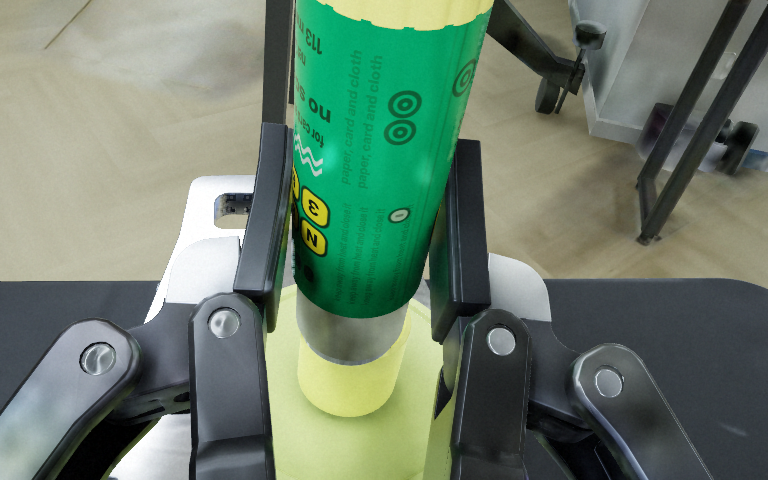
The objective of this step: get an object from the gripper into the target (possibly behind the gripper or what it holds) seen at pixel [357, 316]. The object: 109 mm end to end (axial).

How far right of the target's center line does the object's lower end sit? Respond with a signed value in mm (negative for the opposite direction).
-1.9
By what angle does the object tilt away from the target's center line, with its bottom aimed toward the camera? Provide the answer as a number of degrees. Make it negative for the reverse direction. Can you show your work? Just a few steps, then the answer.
If it were straight, the object would be seen about 40° from end-on
It's seen about 34° from end-on
Its rear end leans 40 - 34 = 6° toward the camera, so its bottom points away from the camera
=> -6
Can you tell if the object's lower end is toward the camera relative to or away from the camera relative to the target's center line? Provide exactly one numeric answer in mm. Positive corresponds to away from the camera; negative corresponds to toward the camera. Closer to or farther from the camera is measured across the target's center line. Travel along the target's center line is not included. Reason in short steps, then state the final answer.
Bottom at [349, 324], target at [357, 316]
Gap along the axis ≈ 12.3 mm
Pushed straight in, it lands at [343, 353]
Its miss has a component of 39.1 px toward the camera
Scale that way ≈ 2.87 px/mm
Offset = 39.1 / 2.87 = 13.6 mm
=> -13.6
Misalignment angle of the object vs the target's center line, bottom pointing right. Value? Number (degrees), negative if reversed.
1
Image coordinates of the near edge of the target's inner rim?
[350, 355]
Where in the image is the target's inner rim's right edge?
[406, 325]
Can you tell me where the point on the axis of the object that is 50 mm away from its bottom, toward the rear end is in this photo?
[368, 184]
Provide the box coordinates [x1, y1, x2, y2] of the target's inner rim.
[308, 280, 406, 356]
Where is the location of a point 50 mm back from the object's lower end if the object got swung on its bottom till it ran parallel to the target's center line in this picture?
[376, 169]
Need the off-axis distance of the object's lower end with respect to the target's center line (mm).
13.8 mm
